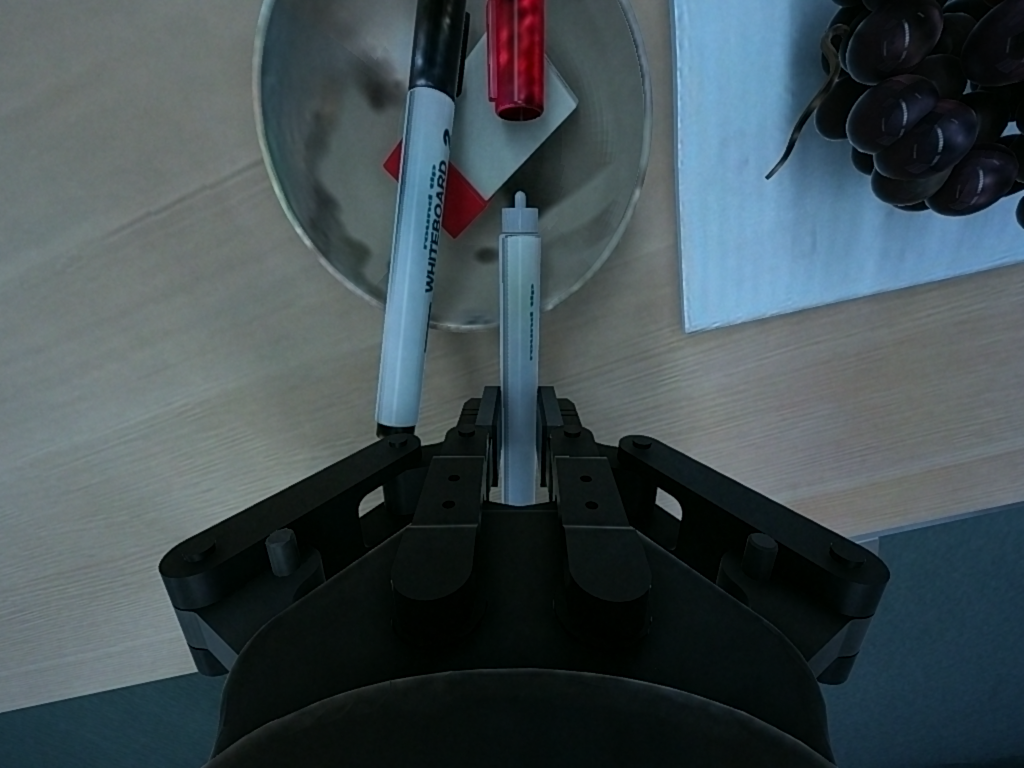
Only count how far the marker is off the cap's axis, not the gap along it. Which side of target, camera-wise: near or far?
Near.
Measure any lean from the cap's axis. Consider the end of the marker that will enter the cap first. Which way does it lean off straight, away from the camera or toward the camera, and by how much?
Toward the camera, 4.0°
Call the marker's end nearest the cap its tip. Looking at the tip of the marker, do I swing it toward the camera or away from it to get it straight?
Away
